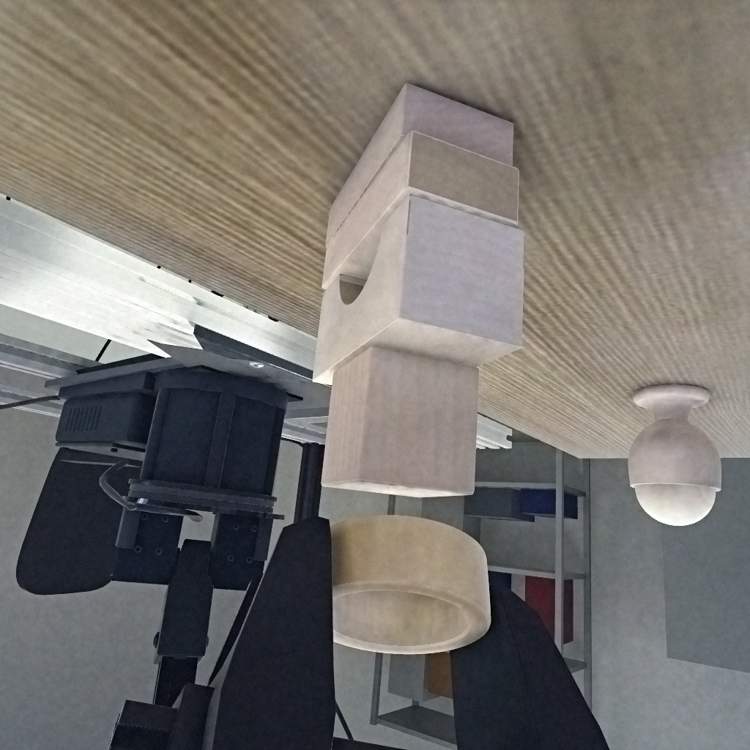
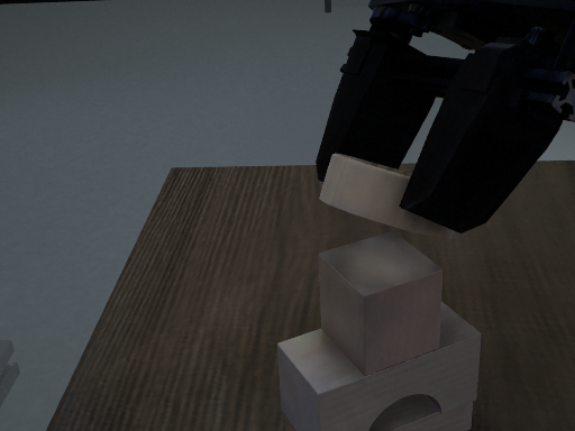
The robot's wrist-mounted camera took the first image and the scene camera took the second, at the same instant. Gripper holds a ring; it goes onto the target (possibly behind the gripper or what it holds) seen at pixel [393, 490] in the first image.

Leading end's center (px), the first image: (396, 559)
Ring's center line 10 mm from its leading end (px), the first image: (394, 601)
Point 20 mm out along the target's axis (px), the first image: (386, 577)
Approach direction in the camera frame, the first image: [0.09, -0.96, 0.26]
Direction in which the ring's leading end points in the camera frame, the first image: [0.07, -0.72, 0.69]
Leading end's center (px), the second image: (384, 218)
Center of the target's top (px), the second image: (379, 260)
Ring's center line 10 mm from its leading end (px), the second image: (394, 186)
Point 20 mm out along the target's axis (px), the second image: (379, 203)
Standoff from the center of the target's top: 15.7 mm
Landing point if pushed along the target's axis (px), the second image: (384, 262)
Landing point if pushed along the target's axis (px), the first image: (402, 491)
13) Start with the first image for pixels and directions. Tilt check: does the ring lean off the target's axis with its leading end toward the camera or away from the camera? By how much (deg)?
Away, 28°
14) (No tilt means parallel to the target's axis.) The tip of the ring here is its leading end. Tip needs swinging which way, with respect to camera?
Toward the camera.
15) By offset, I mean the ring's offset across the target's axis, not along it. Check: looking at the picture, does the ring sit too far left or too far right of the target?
Too far right
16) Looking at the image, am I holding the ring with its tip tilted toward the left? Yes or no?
Yes
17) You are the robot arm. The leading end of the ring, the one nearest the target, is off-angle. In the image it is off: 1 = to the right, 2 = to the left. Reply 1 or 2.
2
